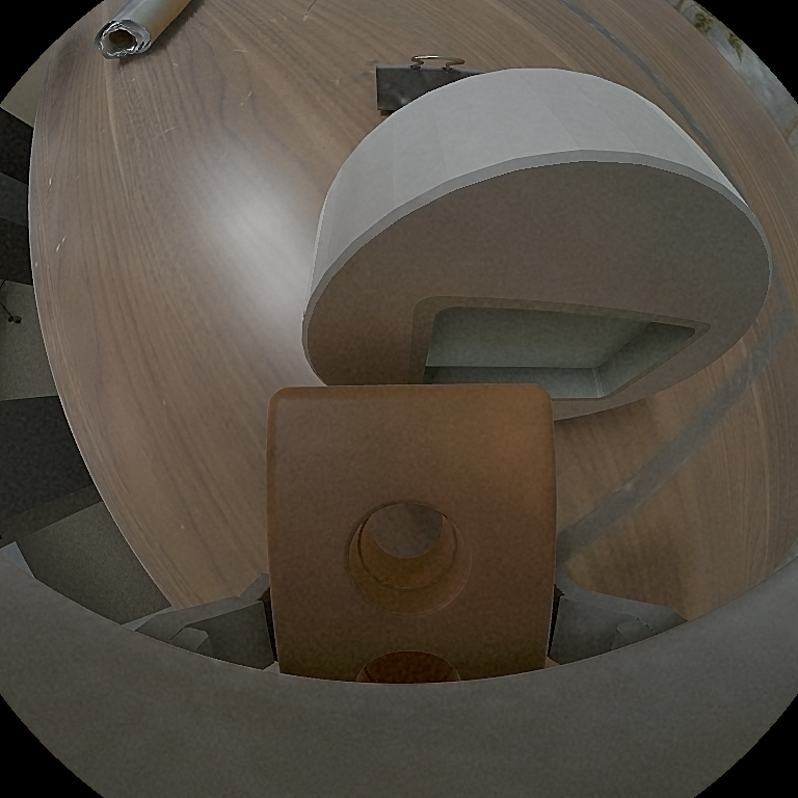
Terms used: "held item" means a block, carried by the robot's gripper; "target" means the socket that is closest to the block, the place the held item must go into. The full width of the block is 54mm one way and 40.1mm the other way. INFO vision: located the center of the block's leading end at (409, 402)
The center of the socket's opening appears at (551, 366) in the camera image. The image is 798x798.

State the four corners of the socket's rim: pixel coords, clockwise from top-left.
(436, 306), (700, 329), (603, 397), (418, 399)

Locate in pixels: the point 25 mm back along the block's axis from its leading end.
(411, 511)

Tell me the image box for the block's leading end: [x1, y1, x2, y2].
[270, 380, 549, 415]

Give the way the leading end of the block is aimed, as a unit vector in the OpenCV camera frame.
[-0.01, -0.98, 0.19]

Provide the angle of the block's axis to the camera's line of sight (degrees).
79.4

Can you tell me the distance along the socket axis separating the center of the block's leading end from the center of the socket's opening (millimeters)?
5.0

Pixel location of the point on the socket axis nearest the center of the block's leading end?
(555, 387)

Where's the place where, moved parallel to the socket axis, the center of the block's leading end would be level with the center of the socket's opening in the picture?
(409, 381)

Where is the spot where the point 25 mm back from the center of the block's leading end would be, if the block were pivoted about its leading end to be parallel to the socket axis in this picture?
(411, 512)

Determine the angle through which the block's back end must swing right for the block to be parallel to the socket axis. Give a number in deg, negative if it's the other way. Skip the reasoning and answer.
2.2

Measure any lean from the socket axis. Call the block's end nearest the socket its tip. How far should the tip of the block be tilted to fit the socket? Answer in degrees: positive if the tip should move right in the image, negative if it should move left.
-2.2°

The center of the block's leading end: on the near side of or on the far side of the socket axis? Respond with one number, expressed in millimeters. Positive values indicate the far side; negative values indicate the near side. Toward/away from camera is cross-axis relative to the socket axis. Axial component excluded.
0.1

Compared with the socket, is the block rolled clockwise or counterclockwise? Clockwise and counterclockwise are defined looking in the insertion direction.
counterclockwise

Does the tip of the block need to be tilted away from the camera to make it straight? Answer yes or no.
yes

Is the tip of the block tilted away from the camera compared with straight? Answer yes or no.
no

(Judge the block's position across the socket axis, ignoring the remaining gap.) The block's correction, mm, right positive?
33.7 mm

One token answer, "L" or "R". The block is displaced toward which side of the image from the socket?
L
